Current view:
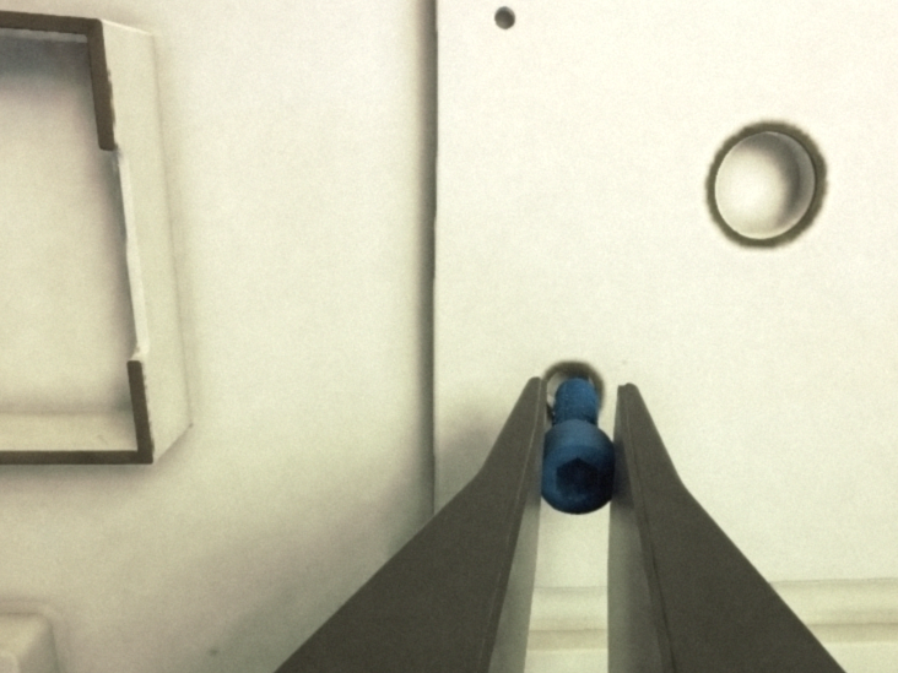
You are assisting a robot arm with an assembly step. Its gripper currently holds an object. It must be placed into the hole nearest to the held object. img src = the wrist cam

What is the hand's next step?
Tilt the object's rear end 9° right and 6° toward the camera, pivoting on its leading end. Move the object 0.6 mm left and 0.6 mm toward the camera. Then slide it straight in.
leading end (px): [576, 398]
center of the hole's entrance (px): [571, 394]
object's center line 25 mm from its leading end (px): [576, 471]
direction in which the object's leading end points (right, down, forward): [-0.02, -0.46, 0.89]
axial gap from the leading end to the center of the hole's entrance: 1.6 mm
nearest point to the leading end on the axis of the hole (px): [572, 396]
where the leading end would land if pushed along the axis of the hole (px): [575, 395]
